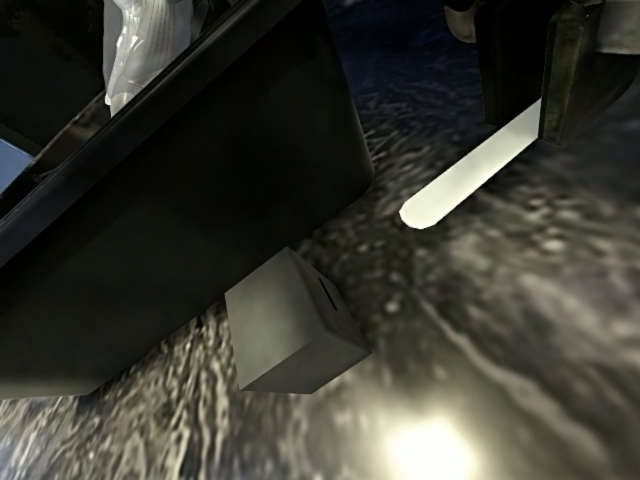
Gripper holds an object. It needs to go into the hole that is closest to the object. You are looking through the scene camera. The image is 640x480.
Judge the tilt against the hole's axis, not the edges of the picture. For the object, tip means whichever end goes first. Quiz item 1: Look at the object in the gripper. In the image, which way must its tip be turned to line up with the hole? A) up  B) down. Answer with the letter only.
A
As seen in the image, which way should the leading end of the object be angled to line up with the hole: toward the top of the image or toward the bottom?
top
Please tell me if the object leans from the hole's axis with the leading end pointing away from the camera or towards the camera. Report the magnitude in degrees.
Towards, 4 deg
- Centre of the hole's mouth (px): (327, 293)
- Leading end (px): (406, 223)
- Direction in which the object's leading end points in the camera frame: [-0.76, 0.65, 0.03]
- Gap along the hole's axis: 33 mm
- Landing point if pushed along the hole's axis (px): (321, 284)
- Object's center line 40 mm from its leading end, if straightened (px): (520, 140)
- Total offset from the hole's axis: 3 mm
